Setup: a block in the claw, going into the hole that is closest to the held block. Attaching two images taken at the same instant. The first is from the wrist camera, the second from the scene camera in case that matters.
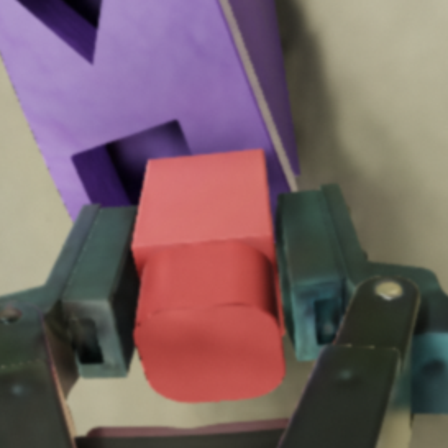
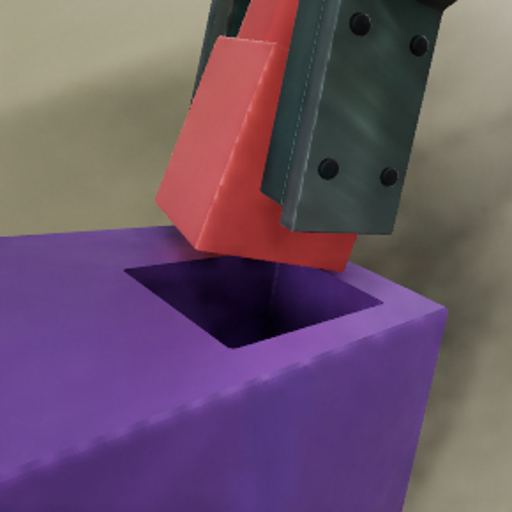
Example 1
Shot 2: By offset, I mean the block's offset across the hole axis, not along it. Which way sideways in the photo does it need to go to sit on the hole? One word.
right

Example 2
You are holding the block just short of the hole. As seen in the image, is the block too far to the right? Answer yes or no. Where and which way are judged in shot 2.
No

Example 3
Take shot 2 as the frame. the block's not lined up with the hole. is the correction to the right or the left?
to the right

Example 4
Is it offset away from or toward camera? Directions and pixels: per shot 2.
Away

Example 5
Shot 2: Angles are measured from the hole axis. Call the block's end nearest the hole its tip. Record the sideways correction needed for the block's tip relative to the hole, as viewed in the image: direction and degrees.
Right, 10°

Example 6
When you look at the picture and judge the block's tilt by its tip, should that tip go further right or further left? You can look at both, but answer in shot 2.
The tip should go further right.

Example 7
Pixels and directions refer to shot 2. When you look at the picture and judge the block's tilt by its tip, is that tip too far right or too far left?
The tip is too far left.

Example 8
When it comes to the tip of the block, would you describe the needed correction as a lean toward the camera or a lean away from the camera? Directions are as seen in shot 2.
Away
